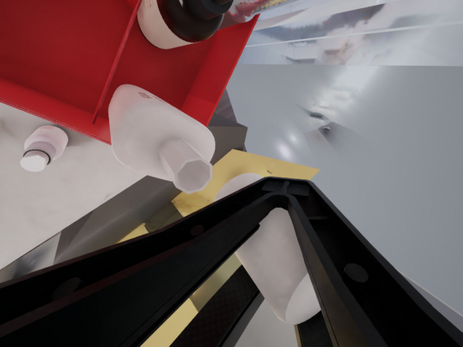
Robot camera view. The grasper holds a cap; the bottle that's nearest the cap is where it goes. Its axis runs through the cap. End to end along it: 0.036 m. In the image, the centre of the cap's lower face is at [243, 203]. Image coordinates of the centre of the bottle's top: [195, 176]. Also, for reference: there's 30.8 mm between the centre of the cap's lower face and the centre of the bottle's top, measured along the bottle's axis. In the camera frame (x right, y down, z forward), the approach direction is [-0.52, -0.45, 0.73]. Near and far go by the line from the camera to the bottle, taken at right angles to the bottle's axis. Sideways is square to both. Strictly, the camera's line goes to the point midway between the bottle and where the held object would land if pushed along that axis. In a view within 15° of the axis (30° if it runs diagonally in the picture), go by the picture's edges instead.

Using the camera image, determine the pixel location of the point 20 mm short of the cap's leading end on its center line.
[277, 237]
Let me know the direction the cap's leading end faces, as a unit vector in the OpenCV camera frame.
[-0.46, -0.37, 0.81]
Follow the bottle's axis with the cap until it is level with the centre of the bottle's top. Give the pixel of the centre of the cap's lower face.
[209, 169]
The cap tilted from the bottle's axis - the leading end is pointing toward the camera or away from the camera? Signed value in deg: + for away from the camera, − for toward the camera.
7
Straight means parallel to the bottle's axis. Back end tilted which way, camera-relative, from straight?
Toward the camera.
